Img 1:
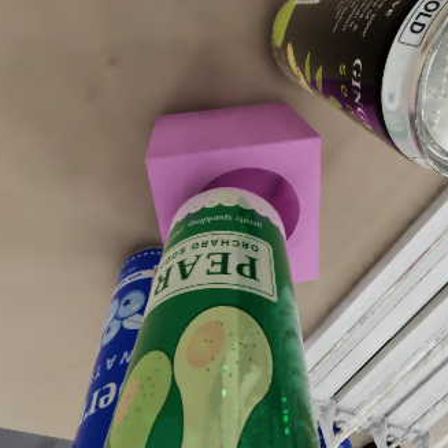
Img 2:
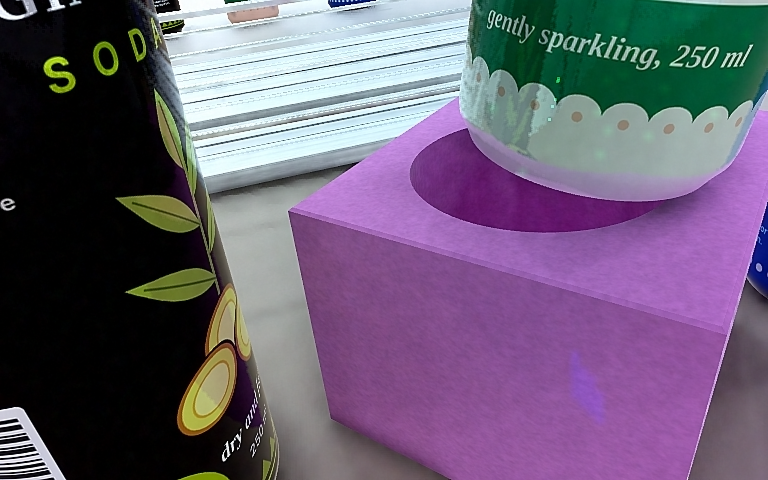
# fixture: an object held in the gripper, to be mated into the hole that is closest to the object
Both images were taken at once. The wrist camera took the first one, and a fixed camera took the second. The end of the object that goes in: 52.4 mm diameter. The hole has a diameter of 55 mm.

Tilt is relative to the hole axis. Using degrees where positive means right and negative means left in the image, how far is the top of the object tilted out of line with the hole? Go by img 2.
9°
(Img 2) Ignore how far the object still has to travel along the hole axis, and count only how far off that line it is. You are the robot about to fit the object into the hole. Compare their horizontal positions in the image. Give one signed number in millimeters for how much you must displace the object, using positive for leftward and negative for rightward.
+9.2 mm
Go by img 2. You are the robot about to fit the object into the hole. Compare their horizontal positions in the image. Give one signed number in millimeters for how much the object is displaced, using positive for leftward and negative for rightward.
-9.2 mm
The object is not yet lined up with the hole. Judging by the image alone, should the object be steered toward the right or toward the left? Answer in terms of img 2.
Toward the left
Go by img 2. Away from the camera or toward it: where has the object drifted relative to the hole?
Toward it
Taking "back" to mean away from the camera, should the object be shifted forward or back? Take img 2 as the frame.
back
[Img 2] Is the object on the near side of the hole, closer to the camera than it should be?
Yes
